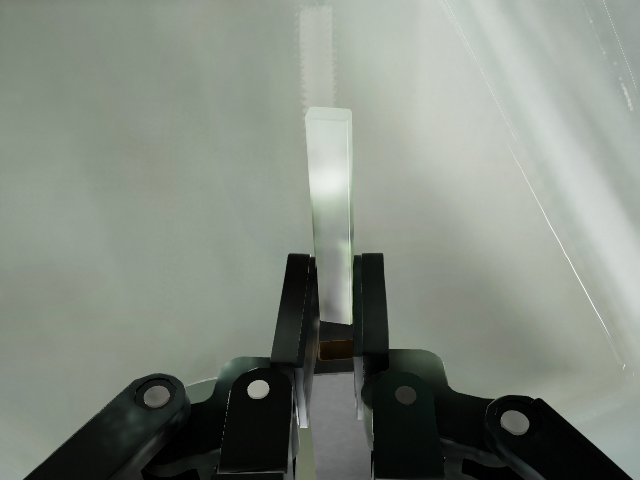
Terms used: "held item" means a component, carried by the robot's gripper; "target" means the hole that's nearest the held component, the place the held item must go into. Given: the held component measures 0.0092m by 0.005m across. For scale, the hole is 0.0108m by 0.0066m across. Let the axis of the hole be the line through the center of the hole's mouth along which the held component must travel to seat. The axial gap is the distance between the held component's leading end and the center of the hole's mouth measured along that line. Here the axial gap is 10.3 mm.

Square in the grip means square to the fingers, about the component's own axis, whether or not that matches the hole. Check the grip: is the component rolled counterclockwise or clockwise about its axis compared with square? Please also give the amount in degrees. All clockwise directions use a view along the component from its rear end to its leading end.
Clockwise, 11 degrees
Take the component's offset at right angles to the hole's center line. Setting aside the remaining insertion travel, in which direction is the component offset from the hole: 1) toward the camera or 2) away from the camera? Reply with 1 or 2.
2
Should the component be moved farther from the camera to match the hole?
No
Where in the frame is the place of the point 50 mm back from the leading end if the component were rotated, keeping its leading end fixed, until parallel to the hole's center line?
(329, 151)
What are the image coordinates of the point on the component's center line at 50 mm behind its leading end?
(330, 155)
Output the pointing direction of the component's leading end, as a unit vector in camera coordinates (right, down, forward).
[0.05, 0.77, 0.63]
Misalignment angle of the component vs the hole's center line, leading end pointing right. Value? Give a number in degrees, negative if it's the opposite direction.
0
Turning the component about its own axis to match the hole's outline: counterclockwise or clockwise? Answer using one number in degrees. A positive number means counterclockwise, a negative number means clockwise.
+15
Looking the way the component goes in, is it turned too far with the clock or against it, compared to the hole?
With it
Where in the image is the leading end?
(337, 316)
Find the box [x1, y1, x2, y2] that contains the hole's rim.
[319, 339, 360, 360]
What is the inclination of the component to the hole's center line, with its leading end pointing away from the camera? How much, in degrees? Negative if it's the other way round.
+2
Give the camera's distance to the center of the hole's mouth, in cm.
18.0 cm
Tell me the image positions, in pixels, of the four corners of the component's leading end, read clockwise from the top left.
(322, 307), (356, 312), (352, 325), (318, 321)
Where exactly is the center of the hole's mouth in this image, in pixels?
(339, 349)
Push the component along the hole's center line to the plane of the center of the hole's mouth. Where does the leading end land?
(338, 343)
